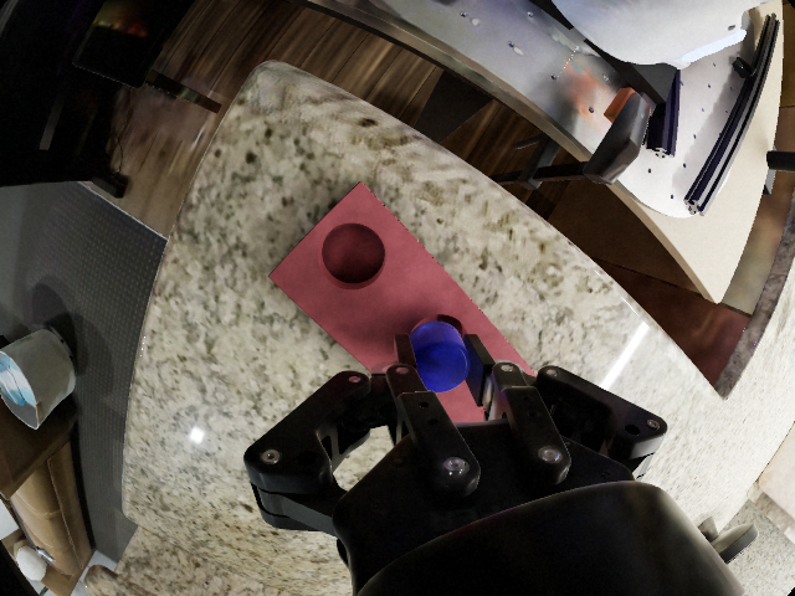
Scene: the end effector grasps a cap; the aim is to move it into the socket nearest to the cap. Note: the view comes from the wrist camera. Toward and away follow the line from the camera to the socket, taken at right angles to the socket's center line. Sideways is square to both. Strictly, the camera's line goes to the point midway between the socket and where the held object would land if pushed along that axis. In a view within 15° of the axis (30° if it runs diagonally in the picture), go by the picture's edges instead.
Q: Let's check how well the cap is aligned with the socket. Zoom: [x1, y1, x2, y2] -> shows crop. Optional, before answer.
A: [360, 250, 520, 410]
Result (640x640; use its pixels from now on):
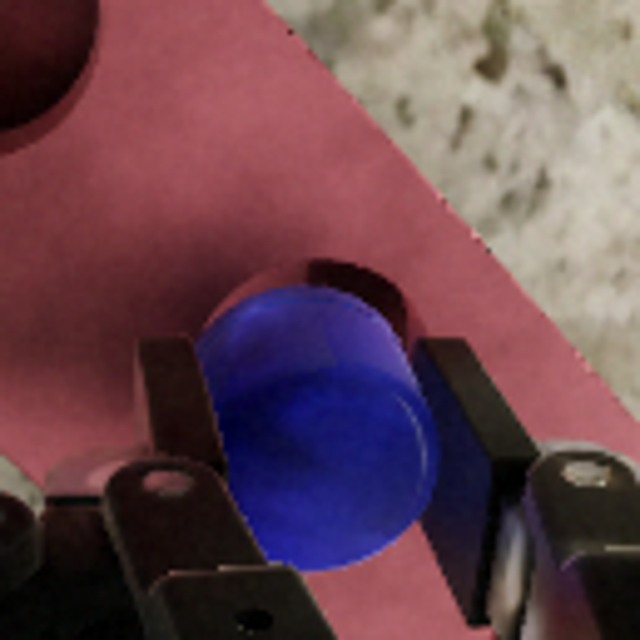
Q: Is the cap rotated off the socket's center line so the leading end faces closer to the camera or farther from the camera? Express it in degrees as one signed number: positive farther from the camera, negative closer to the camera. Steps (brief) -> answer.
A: Leading end at [293, 388]
20 mm back along its center line: [318, 468]
If it were straight, that would be at [321, 456]
The difference has a component of 10.4 px farther from the camera
At about 7.17 px/mm, that's 10.4 / 7.17 = 1.5 mm
Its tail end leans asin(1.5 / 20) = 4° that way, so its leading end points closer to the camera
Final answer: -4
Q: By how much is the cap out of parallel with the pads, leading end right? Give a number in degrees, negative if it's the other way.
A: 0
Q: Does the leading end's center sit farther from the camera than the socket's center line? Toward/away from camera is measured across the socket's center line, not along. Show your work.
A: Leading end at [293, 388], socket at [312, 376]
Gap along the axis ≈ 8.0 mm
Pushed straight in, it lands at [283, 364]
Its miss has a component of 22.3 px closer to the camera
Scale that way ≈ 6.44 px/mm
Offset = 22.3 / 6.44 = 3.5 mm
Final answer: No
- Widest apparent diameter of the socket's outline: 247 px
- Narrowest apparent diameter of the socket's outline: 220 px
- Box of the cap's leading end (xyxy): [179, 284, 405, 484]
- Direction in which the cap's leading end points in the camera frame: [-0.06, -0.36, 0.93]
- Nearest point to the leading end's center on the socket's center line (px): [323, 400]
